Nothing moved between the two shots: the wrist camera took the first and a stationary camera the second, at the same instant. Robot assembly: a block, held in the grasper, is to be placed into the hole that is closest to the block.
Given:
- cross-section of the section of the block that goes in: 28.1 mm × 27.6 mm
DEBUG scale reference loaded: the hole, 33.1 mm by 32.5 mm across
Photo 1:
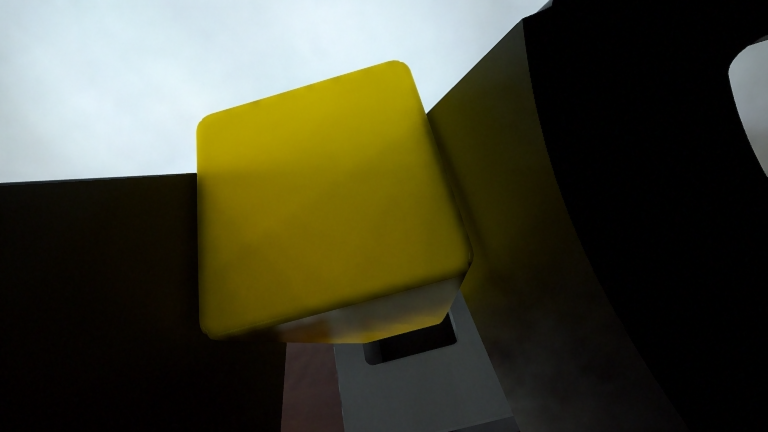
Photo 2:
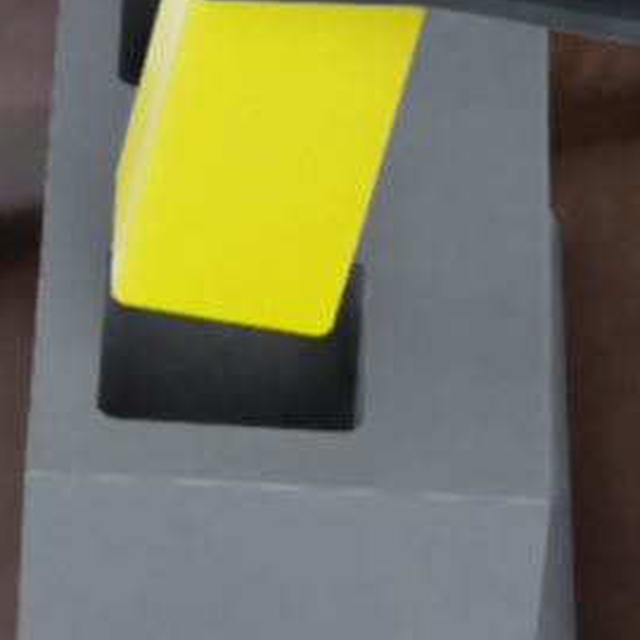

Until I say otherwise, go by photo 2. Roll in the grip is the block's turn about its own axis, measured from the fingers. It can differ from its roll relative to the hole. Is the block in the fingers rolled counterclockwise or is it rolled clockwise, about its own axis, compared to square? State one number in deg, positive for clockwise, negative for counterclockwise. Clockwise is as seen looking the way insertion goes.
-1
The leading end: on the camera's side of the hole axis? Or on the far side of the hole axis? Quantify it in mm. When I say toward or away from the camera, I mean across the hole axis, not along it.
0.6 mm to the camera's side
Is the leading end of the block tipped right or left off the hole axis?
left
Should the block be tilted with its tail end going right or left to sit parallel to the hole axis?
left
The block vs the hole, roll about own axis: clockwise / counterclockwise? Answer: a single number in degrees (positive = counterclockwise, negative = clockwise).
0
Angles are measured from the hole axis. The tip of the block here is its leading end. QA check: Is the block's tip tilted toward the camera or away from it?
The tip is tilted 3° toward the camera.
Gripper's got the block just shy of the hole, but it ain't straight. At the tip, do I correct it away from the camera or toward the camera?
Away
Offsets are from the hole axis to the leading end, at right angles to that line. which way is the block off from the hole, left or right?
left
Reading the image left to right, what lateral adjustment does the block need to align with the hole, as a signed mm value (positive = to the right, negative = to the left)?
+2.1 mm
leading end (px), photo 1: (391, 290)
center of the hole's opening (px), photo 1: (401, 306)
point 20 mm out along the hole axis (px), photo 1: (391, 290)
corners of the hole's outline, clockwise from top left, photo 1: (350, 275), (432, 252), (460, 342), (366, 367)
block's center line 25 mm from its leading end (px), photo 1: (381, 274)
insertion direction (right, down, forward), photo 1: [0.20, 0.47, 0.86]
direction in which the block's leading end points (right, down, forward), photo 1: [0.12, 0.35, 0.93]
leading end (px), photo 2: (222, 253)
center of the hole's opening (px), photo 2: (233, 337)
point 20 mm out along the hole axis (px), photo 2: (241, 217)
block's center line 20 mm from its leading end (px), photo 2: (254, 127)
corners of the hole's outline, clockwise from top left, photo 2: (106, 244), (367, 259), (363, 433), (95, 418)
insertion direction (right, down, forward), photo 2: [-0.06, 0.74, 0.67]
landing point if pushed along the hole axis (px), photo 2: (216, 339)
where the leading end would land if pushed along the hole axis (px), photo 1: (398, 301)
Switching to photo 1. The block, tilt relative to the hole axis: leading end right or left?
left
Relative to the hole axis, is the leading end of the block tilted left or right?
left
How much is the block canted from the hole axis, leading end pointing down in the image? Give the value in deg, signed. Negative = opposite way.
-8
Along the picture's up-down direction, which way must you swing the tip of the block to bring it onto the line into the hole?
Downward
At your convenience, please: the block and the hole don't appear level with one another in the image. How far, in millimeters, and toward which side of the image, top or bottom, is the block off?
Toward the top, 1.9 mm
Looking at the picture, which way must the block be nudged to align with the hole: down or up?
Down
